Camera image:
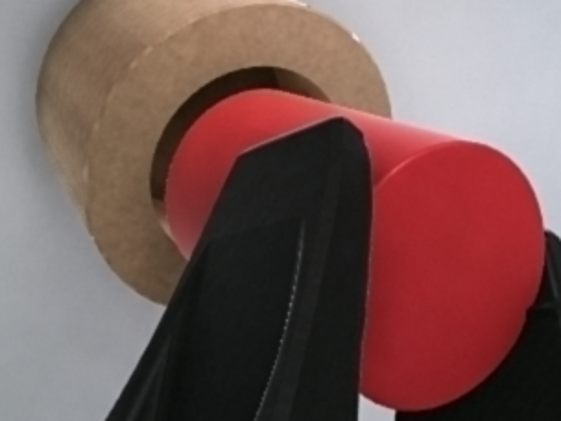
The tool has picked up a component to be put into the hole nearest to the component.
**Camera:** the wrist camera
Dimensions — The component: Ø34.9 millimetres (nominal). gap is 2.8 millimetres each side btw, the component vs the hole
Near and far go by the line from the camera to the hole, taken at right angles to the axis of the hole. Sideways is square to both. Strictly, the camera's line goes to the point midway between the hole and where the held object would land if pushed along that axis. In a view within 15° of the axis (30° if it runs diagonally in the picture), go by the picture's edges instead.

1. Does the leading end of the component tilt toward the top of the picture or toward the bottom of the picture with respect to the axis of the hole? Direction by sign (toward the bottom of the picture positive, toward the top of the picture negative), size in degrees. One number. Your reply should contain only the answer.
9

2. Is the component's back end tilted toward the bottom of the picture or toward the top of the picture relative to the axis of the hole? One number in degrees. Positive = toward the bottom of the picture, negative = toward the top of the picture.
-9

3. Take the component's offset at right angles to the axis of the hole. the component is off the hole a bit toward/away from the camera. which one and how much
toward, 4.9 mm

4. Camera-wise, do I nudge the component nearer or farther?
farther
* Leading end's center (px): (256, 187)
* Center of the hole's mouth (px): (251, 167)
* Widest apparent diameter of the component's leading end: 199 px
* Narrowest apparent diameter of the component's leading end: 168 px
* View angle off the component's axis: 32°
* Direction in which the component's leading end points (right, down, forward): [-0.47, -0.18, 0.86]

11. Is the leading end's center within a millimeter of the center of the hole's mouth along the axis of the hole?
No
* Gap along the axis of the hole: 12.6 mm
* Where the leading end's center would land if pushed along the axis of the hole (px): (228, 160)
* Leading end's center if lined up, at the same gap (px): (280, 194)
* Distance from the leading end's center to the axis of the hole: 5.3 mm
